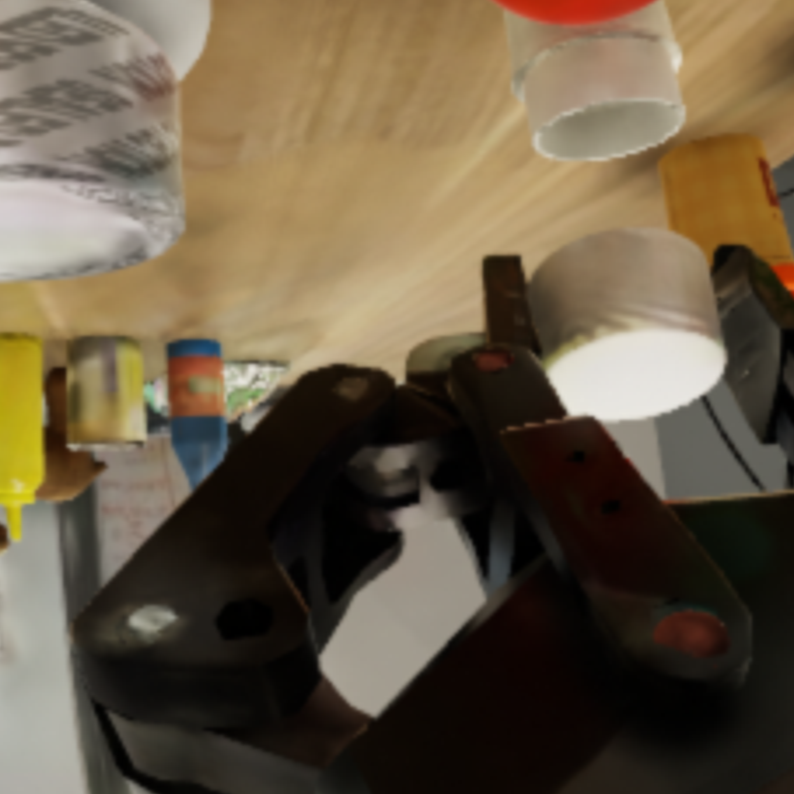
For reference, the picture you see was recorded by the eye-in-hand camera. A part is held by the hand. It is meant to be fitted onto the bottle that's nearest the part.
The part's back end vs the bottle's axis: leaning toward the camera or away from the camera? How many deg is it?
toward, 21°
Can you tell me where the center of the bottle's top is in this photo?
(609, 132)
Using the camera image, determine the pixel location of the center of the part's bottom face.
(618, 283)
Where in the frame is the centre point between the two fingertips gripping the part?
(612, 292)
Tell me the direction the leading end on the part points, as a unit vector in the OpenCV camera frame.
[-0.03, -0.76, 0.64]
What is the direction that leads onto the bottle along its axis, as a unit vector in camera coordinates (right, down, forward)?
[-0.11, -0.94, 0.33]
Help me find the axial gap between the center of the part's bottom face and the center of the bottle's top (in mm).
28.8 mm
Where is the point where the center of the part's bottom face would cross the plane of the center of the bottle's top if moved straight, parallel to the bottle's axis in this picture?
(592, 136)
